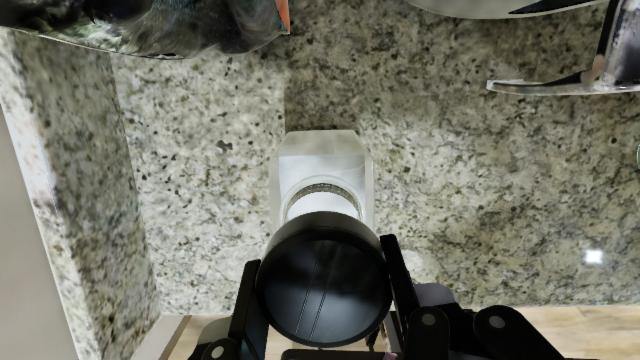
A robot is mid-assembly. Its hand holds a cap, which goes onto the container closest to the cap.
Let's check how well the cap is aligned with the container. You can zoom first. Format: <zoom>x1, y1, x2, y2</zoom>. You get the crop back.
<zoom>210, 120, 450, 360</zoom>
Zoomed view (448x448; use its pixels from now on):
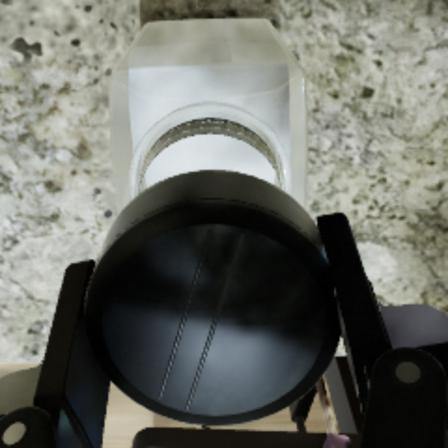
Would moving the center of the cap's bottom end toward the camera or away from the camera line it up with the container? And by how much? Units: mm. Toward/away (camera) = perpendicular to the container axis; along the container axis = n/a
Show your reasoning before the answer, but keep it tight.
Leading end at (214, 273), container at (210, 202)
Gap along the axis ≈ 47.2 mm
Pushed straight on, it lands at (212, 192)
Its miss has a component of 9.9 px toward the camera
Scale that way ≈ 2.89 px/mm
Offset = 9.9 / 2.89 = 3.4 mm
=> away, 3.4 mm
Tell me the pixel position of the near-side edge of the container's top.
(209, 129)
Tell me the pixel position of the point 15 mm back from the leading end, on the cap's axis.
(213, 312)
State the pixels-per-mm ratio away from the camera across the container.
2.9
